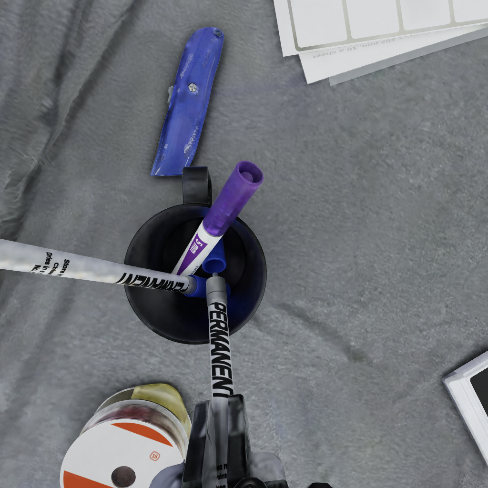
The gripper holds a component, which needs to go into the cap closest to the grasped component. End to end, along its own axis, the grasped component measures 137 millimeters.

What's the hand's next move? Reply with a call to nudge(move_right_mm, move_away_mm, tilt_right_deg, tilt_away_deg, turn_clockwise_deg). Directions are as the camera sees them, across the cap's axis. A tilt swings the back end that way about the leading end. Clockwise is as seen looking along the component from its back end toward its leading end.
nudge(-0.2, -0.1, 1, -1, 0)
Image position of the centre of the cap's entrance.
[214, 266]
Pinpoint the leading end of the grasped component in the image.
[215, 272]
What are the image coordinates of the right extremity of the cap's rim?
[224, 265]
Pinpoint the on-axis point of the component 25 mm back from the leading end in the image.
[217, 304]
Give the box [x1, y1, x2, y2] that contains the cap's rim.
[204, 259, 224, 272]
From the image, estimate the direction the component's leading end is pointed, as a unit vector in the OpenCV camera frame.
[-0.12, -0.72, 0.69]
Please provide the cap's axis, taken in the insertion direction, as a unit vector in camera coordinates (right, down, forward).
[-0.13, -0.70, 0.70]
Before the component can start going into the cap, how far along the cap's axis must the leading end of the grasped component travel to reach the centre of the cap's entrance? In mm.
5.9 mm
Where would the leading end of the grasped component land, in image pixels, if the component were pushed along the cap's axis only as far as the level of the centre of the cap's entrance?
[214, 266]
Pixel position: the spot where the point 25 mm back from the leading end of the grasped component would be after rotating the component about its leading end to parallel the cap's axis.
[217, 304]
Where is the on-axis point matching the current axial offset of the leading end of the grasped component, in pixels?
[214, 272]
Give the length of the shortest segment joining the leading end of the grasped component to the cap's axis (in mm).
0.3
